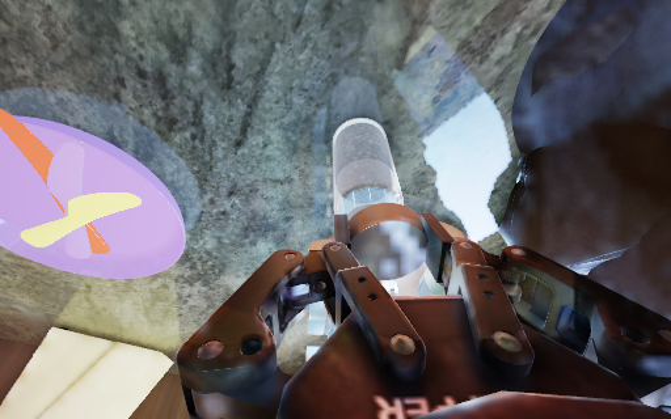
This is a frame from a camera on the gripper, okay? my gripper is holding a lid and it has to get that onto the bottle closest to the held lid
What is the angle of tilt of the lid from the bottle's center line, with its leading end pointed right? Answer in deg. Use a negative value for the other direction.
-1.6
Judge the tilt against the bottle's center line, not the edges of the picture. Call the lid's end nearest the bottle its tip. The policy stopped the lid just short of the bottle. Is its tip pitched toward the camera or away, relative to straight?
Its tip is pitched away from the camera.
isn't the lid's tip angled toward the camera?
no
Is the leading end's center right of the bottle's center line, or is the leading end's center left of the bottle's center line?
Right
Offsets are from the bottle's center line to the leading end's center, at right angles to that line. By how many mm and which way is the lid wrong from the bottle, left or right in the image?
5.8 mm right
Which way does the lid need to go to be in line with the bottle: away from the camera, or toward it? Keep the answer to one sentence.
It needs to go away from the camera.
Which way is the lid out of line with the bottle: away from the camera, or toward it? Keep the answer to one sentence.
It is out of line toward the camera.
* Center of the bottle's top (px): (371, 225)
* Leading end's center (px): (382, 233)
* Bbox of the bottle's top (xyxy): [339, 201, 403, 245]
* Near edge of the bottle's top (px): (367, 202)
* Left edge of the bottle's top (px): (339, 229)
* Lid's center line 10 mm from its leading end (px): (385, 246)
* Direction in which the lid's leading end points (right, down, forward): [-0.02, -0.61, 0.79]
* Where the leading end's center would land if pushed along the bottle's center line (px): (380, 221)
